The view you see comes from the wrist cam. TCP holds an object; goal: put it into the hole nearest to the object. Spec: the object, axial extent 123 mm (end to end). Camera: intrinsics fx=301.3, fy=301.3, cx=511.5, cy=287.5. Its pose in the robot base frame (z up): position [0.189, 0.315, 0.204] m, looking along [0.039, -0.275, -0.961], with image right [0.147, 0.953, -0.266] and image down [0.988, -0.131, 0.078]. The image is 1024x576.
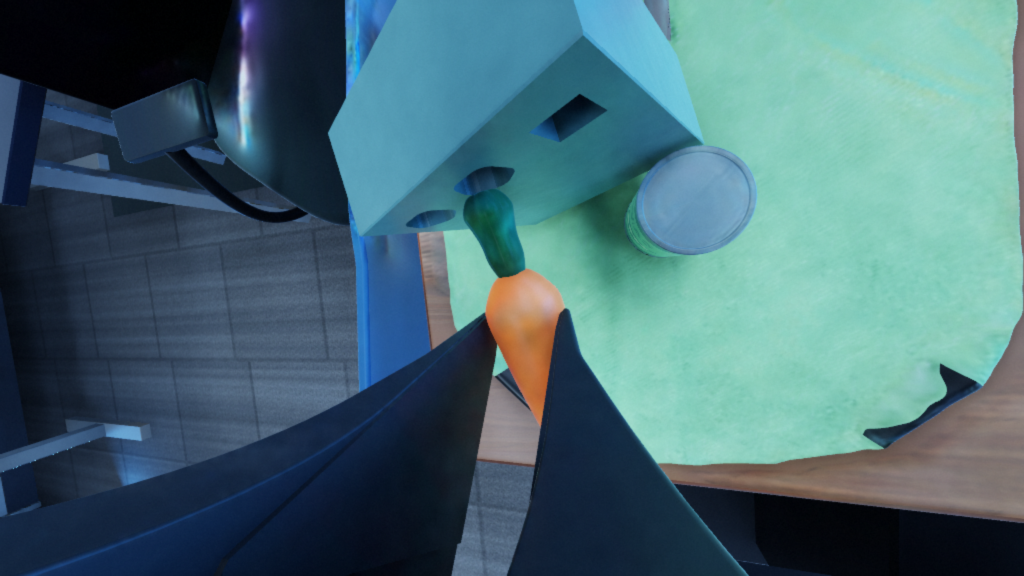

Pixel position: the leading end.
(480, 192)
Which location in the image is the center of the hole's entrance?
(484, 181)
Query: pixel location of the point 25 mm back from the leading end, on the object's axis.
(505, 260)
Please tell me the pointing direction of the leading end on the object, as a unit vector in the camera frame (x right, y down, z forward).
[-0.34, -0.92, -0.20]
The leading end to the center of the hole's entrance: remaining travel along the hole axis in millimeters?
1.7 mm
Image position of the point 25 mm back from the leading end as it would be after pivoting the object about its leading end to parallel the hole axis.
(502, 261)
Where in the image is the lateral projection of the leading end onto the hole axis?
(486, 185)
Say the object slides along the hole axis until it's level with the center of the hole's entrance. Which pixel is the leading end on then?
(479, 187)
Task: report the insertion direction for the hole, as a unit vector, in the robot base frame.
[-0.99, -0.16, 0.00]
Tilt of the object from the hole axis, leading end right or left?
Left
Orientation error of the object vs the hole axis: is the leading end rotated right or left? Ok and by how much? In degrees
3 deg left
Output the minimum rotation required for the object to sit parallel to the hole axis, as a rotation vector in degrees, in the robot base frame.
[2, -12, 0]
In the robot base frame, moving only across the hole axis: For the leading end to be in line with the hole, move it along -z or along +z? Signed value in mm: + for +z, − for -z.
+3.5
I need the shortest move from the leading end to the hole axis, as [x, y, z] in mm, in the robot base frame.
[-0.6, 3.6, 3.5]
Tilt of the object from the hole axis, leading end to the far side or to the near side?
Near side
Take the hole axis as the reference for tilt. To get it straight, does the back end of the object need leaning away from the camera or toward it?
Toward the camera
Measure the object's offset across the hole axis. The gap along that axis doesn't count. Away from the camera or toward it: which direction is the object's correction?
Toward the camera.
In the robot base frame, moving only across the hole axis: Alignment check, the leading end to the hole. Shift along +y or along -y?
+y
